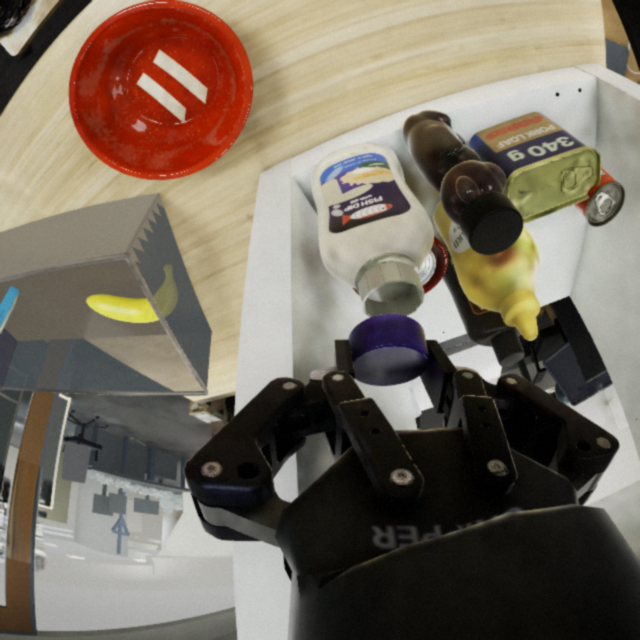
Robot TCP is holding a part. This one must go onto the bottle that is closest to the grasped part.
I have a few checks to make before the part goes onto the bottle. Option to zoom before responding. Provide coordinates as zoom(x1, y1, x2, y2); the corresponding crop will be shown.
zoom(310, 240, 460, 390)
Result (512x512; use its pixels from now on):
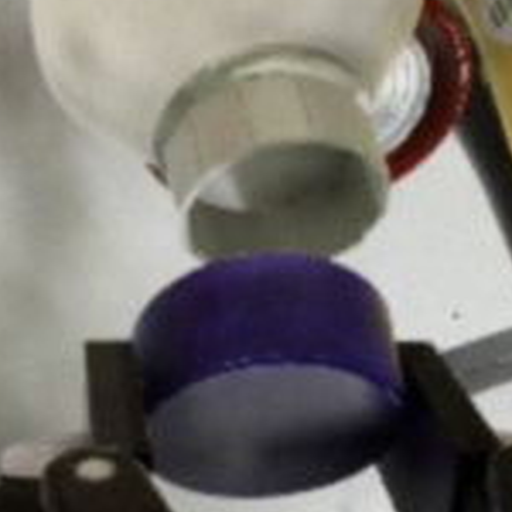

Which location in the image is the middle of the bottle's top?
(285, 212)

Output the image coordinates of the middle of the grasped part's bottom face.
(259, 336)

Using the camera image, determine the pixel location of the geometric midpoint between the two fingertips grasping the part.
(255, 395)

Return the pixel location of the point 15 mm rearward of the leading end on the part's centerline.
(268, 421)

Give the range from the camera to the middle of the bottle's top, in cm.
18.4 cm

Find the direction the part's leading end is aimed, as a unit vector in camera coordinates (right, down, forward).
[0.02, -0.79, 0.62]

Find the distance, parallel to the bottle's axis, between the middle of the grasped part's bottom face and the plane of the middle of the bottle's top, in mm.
22.5 mm

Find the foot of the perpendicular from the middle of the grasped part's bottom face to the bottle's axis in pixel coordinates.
(315, 326)

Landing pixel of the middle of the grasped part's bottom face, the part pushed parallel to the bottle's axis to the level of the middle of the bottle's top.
(232, 221)

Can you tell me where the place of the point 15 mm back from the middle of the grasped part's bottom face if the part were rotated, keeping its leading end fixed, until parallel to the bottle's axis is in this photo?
(277, 423)

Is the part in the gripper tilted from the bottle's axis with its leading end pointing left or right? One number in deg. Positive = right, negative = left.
+5

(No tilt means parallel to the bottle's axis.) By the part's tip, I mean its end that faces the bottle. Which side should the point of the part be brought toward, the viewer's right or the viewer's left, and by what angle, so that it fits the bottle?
The viewer's left, 5°

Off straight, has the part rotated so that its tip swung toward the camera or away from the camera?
Away from the camera

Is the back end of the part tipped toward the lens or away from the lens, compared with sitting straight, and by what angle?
Toward the lens, 4°
